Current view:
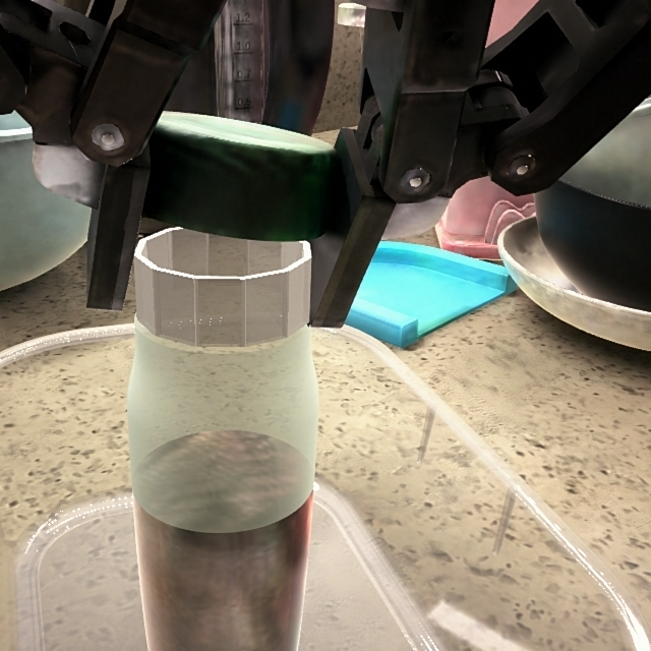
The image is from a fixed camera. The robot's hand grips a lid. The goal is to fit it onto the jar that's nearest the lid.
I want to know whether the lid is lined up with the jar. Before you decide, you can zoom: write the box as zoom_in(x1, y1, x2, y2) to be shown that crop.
zoom_in(70, 30, 400, 360)
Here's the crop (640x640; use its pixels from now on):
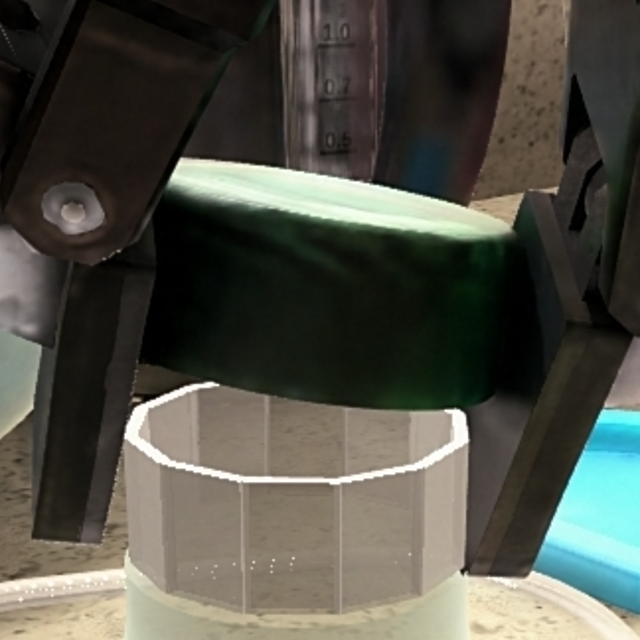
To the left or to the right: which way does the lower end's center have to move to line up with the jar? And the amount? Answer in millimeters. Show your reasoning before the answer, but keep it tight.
Lower end at [302, 359], jar at [298, 424]
Gap along the axis ≈ 6.0 mm
Pushed straight on, it lands at [303, 413]
Its miss has a component of 4.3 px to the right
Scale that way ≈ 9.5 px/mm
Offset = 4.3 / 9.5 = 0.5 mm
So: left, 0.5 mm
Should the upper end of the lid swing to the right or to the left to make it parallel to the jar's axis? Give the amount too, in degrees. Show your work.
Lower end at [302, 359]
10 mm back along its center line: [316, 265]
If it were straight, that would be at [301, 265]
The difference has a component of 14.3 px to the right
At about 9.74 px/mm, that's 14.3 / 9.74 = 1.5 mm
Its upper end leans asin(1.5 / 10) = 9° that way, so its lower end points to the left
So: left, 9 degrees
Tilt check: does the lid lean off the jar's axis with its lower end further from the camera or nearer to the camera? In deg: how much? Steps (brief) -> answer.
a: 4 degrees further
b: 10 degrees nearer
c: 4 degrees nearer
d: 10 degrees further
Lower end at [302, 359]
10 mm back along its center line: [316, 265]
If it were straight, that would be at [301, 265]
The difference has a component of 1.5 px further from the camera
At about 2.22 px/mm, that's 1.5 / 2.22 = 0.7 mm
Its upper end leans asin(0.7 / 10) = 4° that way, so its lower end points nearer to the camera
So: c
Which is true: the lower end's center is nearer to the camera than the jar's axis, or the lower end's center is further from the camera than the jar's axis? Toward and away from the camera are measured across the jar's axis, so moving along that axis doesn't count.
further
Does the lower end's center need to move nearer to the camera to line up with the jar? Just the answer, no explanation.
yes
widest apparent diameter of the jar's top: 344 px
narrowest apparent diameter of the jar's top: 108 px
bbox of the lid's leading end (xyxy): [104, 311, 494, 415]
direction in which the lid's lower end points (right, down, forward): [-0.18, 0.93, 0.31]
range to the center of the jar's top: 17.4 cm
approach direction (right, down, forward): [-0.04, 0.92, 0.40]
